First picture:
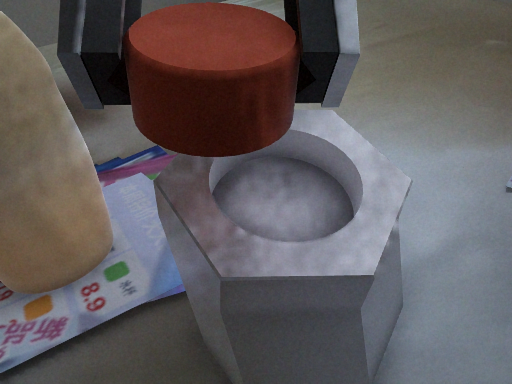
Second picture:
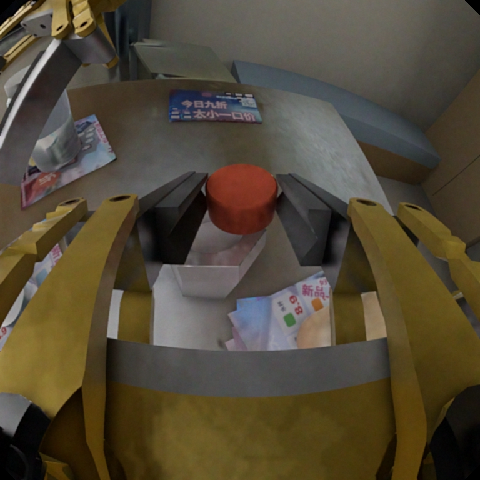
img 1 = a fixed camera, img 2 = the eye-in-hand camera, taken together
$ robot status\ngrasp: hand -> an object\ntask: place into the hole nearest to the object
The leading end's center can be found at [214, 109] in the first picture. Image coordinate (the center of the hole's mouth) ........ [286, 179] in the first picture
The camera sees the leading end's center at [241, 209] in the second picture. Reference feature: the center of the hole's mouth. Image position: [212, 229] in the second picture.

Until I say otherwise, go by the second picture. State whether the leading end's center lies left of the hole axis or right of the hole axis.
Right
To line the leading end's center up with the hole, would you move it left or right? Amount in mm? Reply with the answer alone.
Left, 20 mm
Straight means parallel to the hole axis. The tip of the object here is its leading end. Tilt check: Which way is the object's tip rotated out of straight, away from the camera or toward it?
The tip is rotated 7° away from the camera.
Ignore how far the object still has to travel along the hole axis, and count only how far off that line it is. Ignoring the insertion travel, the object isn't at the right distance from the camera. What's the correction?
Move it farther from the camera.
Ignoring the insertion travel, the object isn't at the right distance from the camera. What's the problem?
It's too close to the camera.
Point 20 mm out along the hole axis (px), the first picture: [294, 124]
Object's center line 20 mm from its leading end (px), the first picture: [213, 32]
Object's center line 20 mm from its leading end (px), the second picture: [241, 182]
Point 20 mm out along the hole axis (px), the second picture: [209, 205]
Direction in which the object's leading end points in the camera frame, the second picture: [0.00, 0.61, 0.79]
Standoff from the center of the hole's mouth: 21 mm
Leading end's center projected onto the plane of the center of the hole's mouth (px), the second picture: [241, 234]
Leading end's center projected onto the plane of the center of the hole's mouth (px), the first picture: [214, 167]
